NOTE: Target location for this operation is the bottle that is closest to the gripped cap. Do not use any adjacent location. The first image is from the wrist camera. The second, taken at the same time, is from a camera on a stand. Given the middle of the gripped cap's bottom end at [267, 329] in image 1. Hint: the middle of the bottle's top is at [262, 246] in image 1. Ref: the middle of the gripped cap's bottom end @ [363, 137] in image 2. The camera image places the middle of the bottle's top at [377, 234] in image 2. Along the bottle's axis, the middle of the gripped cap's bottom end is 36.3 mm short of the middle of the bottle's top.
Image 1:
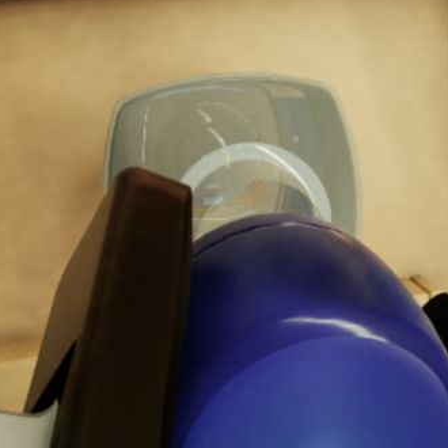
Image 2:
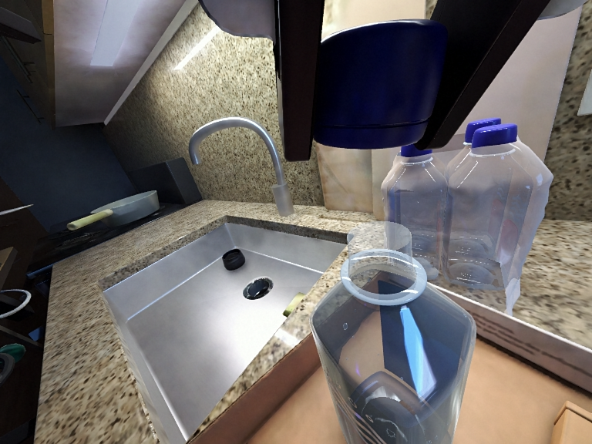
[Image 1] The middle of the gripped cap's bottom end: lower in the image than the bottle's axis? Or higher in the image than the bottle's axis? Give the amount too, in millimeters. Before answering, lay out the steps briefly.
Leading end at [267, 329], bottle at [262, 246]
Gap along the axis ≈ 36.3 mm
Pushed straight on, it lands at [237, 255]
Its miss has a component of 7.6 px down in the image
Scale that way ≈ 5.79 px/mm
Offset = 7.6 / 5.79 = 1.3 mm
So: 1.3 mm lower

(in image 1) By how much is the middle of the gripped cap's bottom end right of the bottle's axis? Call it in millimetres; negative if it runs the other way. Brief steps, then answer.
Leading end at [267, 329], bottle at [262, 246]
Gap along the axis ≈ 36.3 mm
Pushed straight on, it lands at [237, 255]
Its miss has a component of 25.9 px left
Scale that way ≈ 5.81 px/mm
Offset = 25.9 / 5.81 = 4.5 mm
So: -4.5

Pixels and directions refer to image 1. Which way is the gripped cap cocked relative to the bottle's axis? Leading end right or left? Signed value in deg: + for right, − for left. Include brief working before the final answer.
Leading end at [267, 329]
10 mm back along its center line: [288, 381]
If it were straight, that would be at [281, 362]
The difference has a component of 7.2 px right
At about 9.58 px/mm, that's 7.2 / 9.58 = 0.8 mm
Its tail end leans asin(0.8 / 10) = 5° that way, so its leading end points left
So: -5

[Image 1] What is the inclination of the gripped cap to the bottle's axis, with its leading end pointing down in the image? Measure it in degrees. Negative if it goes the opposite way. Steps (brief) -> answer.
Leading end at [267, 329]
10 mm back along its center line: [288, 381]
If it were straight, that would be at [281, 362]
The difference has a component of 19.8 px down in the image
At about 9.54 px/mm, that's 19.8 / 9.54 = 2.1 mm
Its tail end leans asin(2.1 / 10) = 12° that way, so its leading end points up in the image
So: -12

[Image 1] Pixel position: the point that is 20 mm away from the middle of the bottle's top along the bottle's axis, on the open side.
[282, 278]

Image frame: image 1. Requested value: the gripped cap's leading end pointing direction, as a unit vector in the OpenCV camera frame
[-0.23, -0.25, 0.94]

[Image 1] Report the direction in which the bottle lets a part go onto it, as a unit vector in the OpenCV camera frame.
[-0.16, -0.04, 0.99]

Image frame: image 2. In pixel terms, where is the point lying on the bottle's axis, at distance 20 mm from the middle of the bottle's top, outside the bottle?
[374, 184]

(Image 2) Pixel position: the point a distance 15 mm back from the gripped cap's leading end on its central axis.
[371, 73]

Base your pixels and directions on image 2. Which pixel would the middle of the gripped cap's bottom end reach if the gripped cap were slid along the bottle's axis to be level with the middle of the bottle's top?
[372, 240]
